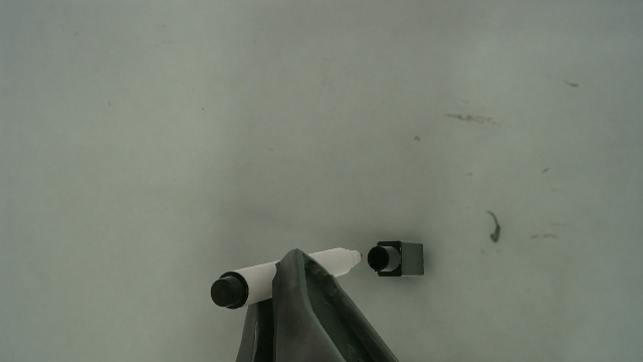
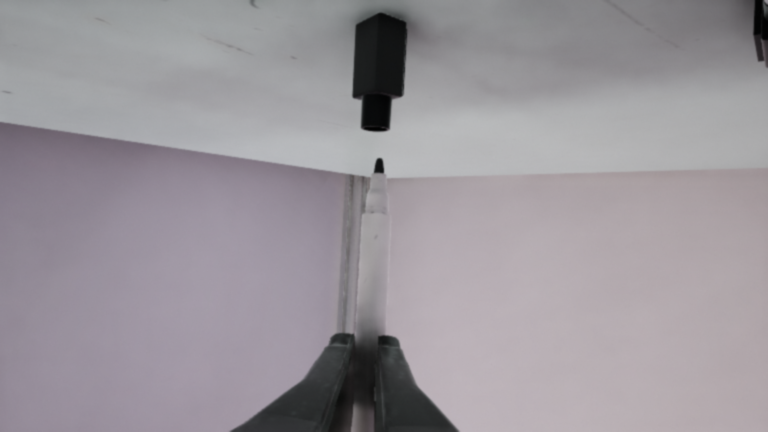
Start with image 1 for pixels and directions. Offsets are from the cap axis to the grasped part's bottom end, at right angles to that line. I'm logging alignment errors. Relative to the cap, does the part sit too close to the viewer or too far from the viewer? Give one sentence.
It sits too far from the viewer.
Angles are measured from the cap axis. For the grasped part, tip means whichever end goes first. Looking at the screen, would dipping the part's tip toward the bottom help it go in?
Yes
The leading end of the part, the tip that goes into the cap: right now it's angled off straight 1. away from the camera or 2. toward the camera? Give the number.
1
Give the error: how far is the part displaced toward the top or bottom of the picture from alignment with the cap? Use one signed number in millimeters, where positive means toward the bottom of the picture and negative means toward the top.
-0.8 mm
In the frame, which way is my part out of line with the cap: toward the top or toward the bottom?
top
